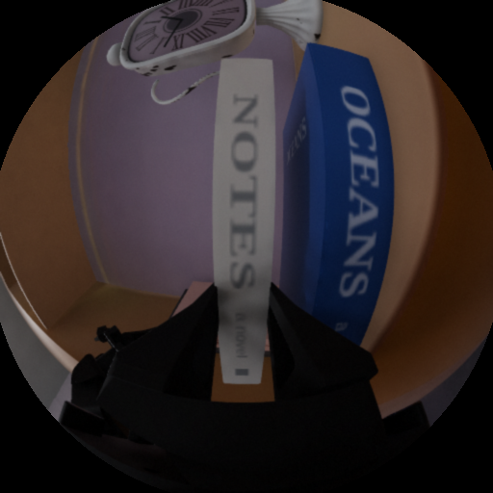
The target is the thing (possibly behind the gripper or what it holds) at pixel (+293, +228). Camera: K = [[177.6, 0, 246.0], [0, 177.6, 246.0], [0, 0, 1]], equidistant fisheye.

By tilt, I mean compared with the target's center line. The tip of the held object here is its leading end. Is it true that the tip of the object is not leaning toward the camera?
Yes

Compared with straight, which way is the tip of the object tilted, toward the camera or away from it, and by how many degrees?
Away from the camera, 5°

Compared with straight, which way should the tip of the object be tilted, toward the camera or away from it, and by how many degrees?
Toward the camera, 5°
